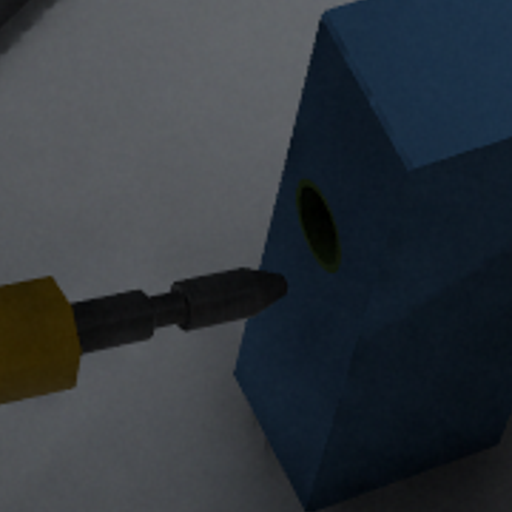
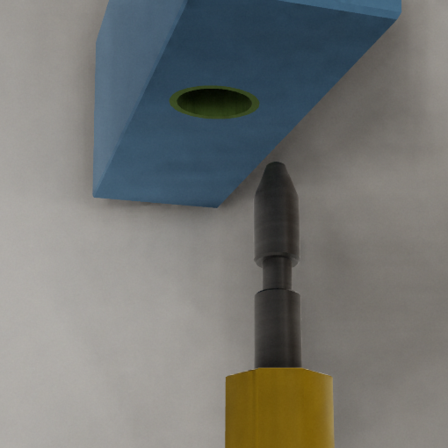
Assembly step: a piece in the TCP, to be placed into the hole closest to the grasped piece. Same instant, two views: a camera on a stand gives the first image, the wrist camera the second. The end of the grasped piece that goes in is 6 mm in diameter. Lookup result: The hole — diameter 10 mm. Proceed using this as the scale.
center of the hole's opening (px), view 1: (318, 225)
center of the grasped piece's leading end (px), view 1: (284, 284)
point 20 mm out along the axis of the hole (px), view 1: (167, 275)
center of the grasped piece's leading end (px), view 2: (275, 164)
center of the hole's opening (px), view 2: (214, 103)
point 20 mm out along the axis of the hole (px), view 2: (213, 249)
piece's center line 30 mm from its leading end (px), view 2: (278, 385)
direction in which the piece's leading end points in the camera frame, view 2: [-0.02, -0.96, 0.27]
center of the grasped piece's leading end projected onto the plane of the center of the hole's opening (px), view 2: (275, 101)
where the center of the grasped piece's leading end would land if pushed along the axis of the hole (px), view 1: (349, 262)
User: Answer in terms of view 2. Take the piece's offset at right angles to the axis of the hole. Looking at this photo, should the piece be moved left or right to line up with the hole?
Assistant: It should be moved left.
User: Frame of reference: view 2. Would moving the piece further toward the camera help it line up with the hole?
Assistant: No
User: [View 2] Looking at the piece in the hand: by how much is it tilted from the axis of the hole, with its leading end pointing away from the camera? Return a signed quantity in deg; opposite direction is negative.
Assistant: 8.8
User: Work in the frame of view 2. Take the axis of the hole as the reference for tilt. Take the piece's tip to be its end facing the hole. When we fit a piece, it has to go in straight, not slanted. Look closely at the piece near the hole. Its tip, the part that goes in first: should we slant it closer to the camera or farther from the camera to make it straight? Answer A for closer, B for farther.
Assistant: A
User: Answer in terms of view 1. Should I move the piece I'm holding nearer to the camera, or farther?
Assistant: I should move it farther.
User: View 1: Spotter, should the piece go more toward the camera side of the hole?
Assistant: No
